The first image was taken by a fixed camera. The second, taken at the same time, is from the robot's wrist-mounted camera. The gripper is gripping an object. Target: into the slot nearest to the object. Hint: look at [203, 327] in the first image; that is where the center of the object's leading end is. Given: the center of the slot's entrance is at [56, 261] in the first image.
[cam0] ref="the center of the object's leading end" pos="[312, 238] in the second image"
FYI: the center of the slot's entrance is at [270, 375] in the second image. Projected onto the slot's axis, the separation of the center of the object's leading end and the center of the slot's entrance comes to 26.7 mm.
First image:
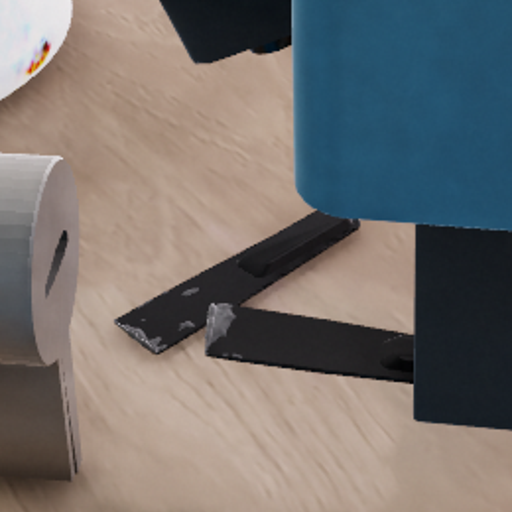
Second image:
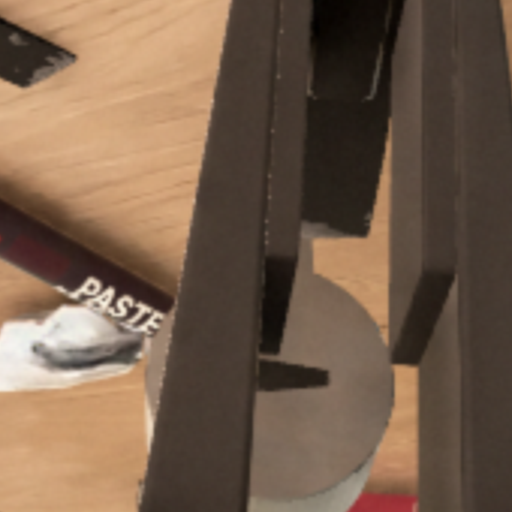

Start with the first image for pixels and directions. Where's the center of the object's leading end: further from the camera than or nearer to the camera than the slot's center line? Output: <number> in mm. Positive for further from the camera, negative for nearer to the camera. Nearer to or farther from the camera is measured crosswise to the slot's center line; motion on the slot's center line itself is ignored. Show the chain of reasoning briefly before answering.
The first image: leading end at [203, 327], slot at [56, 261]
The second image: leading end at [312, 238], slot at [270, 375]
Let g be the gap along the axis, d the offset away from the first image's camera, and s the offset downward in the first image
s ≈ 9.8 mm
In the first image it looks 26.8 mm out along the axis: 0.97 g + 0.22 d = 26.8
In the second image it looks 2.3 mm across the axis (right is positive): -0.85 d + 0.53 s = 2.3
Solving: g = 26.9 mm, d = 3.4 mm
Answer: 3.4

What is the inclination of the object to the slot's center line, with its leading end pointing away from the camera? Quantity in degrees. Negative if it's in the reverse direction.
-3

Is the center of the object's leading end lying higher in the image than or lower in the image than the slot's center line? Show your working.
Leading end at [203, 327], slot at [56, 261]
Gap along the axis ≈ 26.7 mm
Pushed straight in, it lands at [56, 316]
Its miss has a component of 54.9 px toward the bottom of the picture
Scale that way ≈ 5.59 px/mm
Offset = 54.9 / 5.59 = 9.8 mm
Answer: lower

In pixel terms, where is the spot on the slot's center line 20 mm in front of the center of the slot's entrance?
[166, 268]

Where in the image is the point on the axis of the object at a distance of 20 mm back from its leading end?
[316, 343]

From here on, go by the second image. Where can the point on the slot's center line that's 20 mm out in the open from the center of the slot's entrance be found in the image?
[280, 322]

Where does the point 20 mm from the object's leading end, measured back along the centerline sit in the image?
[327, 154]

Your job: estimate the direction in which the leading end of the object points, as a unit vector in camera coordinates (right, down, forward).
[-0.06, 0.63, 0.78]

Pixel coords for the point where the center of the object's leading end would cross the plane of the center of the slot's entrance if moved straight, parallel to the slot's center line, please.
[296, 317]
